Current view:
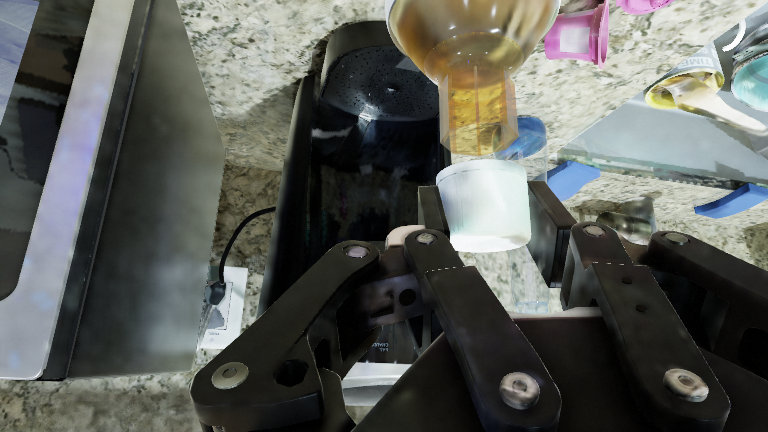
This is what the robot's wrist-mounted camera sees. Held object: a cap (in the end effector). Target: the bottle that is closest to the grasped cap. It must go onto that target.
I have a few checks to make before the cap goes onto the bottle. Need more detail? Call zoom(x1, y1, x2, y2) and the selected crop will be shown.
zoom(370, 70, 590, 290)
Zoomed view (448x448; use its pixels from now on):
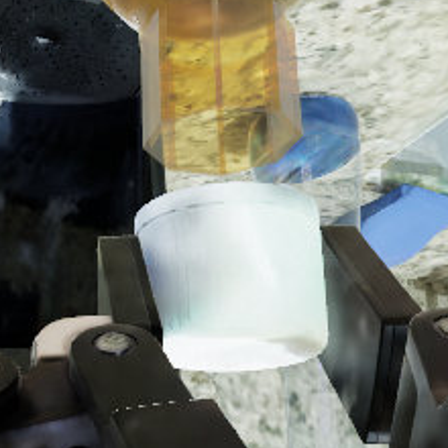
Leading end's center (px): [224, 217]
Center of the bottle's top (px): [221, 142]
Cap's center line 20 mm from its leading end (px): [228, 326]
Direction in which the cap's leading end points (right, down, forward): [0.03, -0.95, 0.30]
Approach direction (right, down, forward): [0.02, -0.95, 0.31]
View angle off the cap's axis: 68 deg
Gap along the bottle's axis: 10.6 mm
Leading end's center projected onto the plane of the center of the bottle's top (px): [221, 163]
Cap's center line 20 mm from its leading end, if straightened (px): [229, 326]
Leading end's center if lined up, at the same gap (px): [223, 198]
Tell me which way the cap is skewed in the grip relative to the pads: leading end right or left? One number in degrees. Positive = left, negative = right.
-3
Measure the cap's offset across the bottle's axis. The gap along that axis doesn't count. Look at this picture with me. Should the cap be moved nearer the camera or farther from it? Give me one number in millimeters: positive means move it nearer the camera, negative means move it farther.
+8.1 mm
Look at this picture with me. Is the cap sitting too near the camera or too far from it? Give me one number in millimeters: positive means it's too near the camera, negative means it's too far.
-8.1 mm
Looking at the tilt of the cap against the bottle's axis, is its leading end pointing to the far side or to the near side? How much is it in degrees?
Near side, 1 deg
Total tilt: 1 deg
